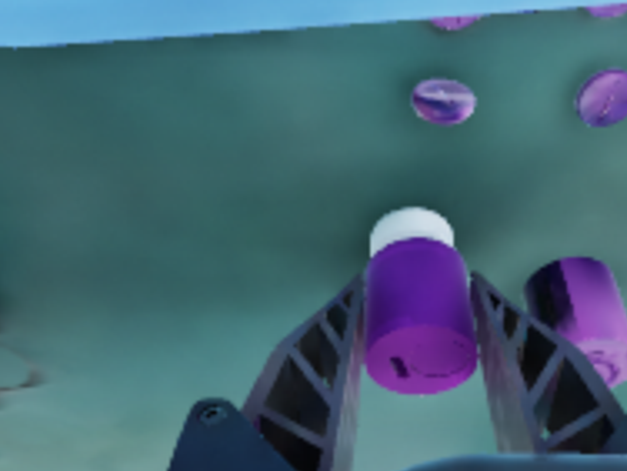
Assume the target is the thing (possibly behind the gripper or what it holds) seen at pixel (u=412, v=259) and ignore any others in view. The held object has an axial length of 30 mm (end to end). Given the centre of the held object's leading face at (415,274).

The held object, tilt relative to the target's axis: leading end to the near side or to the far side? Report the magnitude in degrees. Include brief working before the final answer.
If it were straight, the held object would be seen about 47° from end-on
It's seen about 44° from end-on
Its tail end leans 47 - 44 = 3° to the near side, so its leading end points to the far side
Answer: 3 degrees to the far side
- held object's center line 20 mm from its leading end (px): (419,331)
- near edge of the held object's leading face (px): (412,236)
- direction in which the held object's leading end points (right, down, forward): [-0.01, -0.74, 0.67]
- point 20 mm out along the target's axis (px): (416,316)
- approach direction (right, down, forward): [-0.01, -0.77, 0.64]
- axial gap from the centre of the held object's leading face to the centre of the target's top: 3.5 mm
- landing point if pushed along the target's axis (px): (414,265)
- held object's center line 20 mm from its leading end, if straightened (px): (419,333)
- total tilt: 2 degrees
